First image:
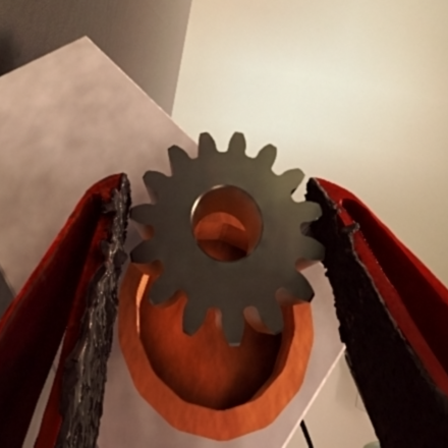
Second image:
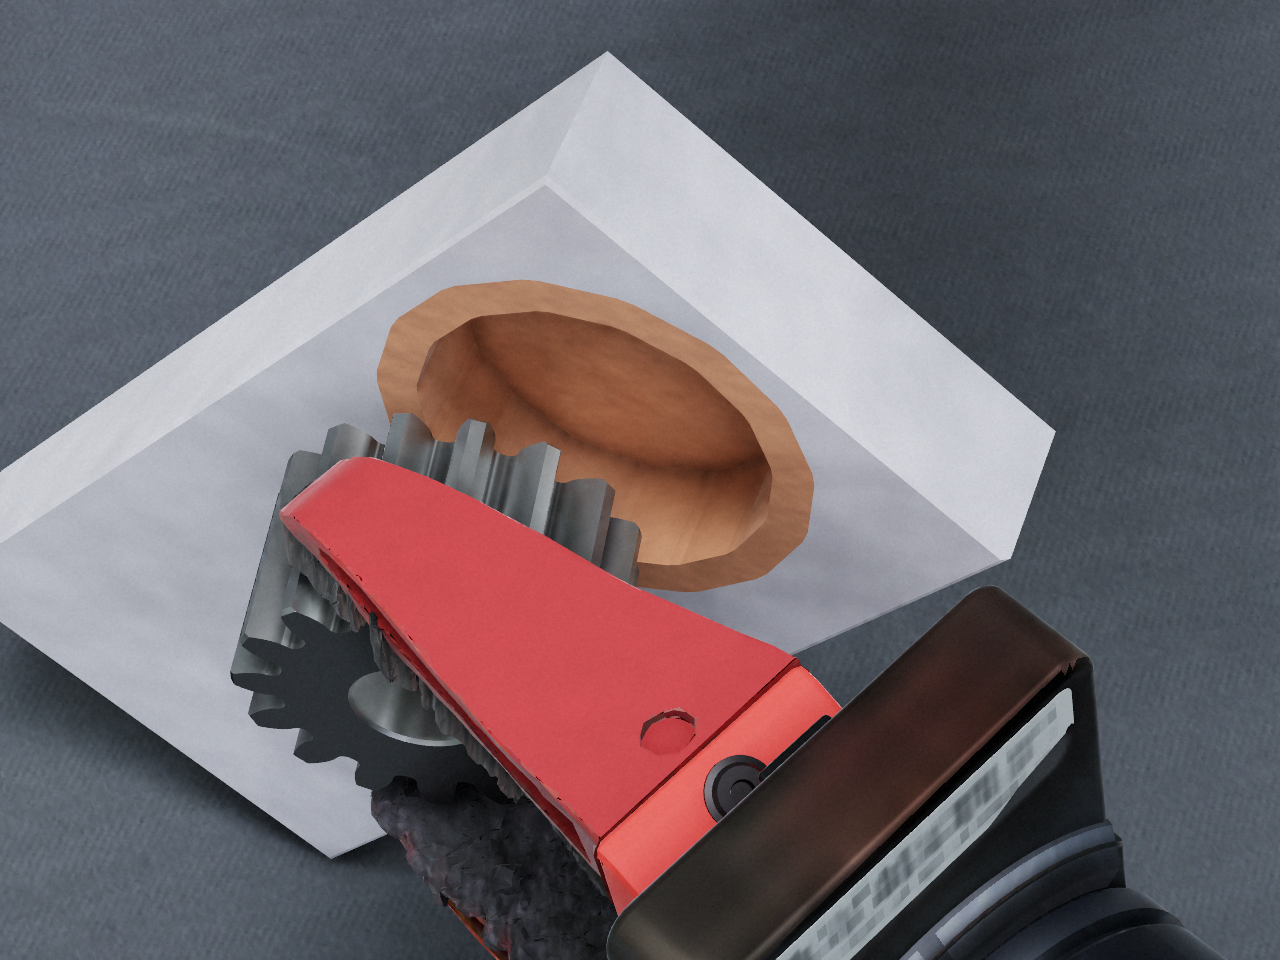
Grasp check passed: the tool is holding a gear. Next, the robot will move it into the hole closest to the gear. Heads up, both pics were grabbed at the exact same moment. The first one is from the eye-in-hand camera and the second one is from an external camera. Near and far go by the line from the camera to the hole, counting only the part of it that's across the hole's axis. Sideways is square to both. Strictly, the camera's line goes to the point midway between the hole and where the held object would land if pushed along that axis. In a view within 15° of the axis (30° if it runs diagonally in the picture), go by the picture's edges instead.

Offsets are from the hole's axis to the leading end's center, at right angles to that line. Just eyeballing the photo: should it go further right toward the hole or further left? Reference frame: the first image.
It should go further right.
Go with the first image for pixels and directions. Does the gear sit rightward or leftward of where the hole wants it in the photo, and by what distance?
Leftward, 5 mm
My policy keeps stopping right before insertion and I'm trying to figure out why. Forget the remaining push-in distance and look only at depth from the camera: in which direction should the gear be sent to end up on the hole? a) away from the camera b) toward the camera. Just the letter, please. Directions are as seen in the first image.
b
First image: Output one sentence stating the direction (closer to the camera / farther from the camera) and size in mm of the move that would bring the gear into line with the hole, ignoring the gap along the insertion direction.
Move it 10 mm closer to the camera.
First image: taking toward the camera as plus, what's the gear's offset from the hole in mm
-10 mm
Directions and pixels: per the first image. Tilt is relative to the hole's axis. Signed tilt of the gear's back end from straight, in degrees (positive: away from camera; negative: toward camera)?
-10°
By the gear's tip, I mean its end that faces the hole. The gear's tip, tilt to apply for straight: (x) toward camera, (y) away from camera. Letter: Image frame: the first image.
x
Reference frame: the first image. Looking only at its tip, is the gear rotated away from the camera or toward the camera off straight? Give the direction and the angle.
Away from the camera, 10°
